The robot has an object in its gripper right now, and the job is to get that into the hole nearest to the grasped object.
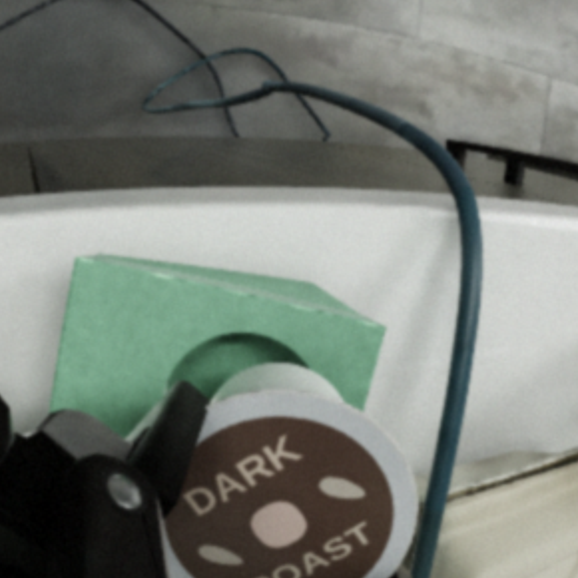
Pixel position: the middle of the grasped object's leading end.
(277, 431)

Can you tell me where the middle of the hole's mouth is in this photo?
(241, 411)

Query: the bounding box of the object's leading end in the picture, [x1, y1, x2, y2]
[204, 362, 349, 494]

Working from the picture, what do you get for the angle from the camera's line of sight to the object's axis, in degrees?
22.7°

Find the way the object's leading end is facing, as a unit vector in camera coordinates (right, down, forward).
[0.05, -0.28, 0.96]

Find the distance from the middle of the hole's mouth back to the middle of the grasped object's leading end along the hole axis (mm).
9.9 mm

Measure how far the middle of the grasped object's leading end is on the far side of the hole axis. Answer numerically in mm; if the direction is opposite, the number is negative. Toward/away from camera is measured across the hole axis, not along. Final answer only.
4.5

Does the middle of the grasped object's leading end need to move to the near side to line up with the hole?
yes

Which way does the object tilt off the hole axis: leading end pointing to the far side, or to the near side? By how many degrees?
near side, 3.3°

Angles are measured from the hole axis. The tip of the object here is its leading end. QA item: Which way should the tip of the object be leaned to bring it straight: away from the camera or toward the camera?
The tip should be leaned 3.3° away from the camera.

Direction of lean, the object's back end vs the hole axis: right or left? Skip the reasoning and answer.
left

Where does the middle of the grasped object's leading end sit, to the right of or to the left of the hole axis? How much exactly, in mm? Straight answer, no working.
right, 7.9 mm
